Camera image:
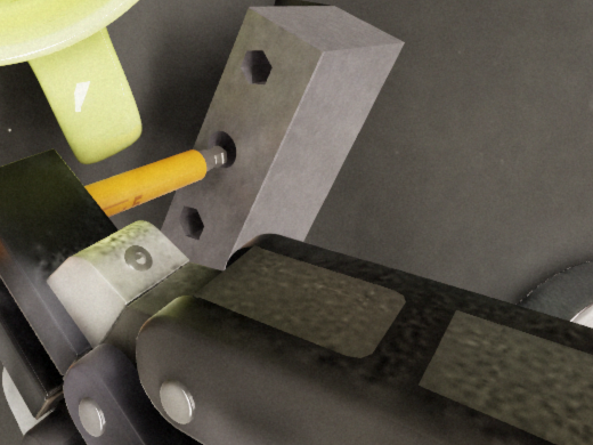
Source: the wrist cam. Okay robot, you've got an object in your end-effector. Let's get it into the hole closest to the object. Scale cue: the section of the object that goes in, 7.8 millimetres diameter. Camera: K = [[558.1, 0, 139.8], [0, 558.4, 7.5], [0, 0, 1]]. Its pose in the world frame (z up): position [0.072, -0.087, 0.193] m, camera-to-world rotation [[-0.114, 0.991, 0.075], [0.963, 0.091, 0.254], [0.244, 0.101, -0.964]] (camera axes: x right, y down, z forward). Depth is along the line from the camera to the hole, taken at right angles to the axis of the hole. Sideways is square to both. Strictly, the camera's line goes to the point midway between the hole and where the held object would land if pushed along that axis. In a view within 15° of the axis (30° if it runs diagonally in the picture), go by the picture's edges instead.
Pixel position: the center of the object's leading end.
[221, 154]
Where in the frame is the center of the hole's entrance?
[221, 149]
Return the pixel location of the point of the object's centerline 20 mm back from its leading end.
[172, 173]
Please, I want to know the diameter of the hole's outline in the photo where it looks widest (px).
38
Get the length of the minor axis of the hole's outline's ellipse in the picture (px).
27
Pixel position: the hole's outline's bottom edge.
[227, 167]
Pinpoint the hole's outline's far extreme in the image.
[208, 153]
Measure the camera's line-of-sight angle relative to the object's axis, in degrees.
41
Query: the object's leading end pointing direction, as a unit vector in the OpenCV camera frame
[0.72, -0.05, 0.70]
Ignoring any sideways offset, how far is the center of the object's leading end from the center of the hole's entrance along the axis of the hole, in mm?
0 mm
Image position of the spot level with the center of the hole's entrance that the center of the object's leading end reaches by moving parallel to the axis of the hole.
[222, 154]
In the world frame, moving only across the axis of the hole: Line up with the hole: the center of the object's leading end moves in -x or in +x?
-x
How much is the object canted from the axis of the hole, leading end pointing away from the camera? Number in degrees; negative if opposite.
1
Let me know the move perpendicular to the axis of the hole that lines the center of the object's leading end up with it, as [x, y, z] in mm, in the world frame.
[-1.2, -0.3, -0.4]
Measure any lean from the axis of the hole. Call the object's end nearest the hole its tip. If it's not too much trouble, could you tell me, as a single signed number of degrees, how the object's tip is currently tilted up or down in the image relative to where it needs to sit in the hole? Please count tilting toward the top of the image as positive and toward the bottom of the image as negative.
+3°
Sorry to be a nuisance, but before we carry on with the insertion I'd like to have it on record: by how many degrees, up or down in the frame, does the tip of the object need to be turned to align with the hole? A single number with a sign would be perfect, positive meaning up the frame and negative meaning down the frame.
-3°
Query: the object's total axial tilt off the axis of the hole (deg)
3
